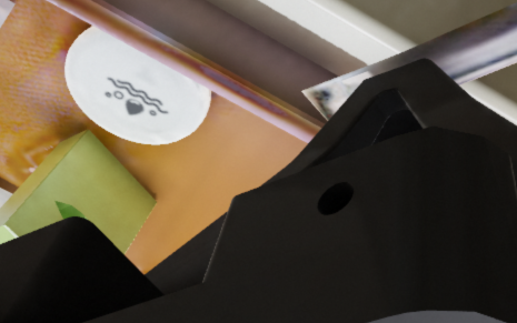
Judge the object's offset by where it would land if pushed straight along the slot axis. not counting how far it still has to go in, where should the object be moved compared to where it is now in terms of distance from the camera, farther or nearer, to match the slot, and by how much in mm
farther, 5.4 mm
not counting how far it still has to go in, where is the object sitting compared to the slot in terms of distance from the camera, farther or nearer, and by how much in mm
nearer, 5.4 mm
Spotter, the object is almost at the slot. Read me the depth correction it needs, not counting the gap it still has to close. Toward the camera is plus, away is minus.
-5.4 mm
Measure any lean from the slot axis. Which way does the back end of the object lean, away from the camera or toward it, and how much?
Away from the camera, 2 degrees.
